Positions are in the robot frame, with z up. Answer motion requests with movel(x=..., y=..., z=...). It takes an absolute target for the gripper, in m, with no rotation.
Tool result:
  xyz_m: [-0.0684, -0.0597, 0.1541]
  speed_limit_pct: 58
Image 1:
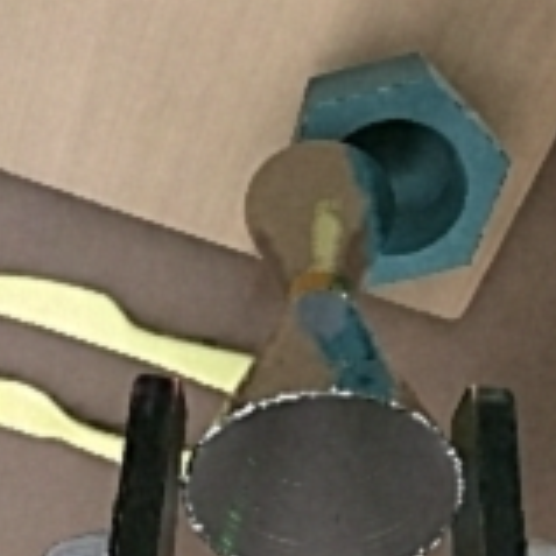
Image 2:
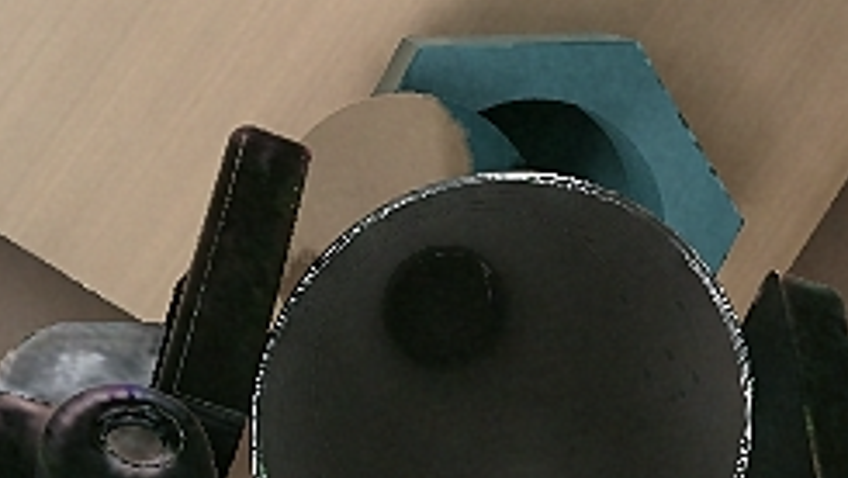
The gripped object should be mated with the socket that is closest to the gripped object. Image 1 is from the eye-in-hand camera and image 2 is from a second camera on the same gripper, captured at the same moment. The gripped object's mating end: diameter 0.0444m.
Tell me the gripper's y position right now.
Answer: -0.0597

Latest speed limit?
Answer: 58%
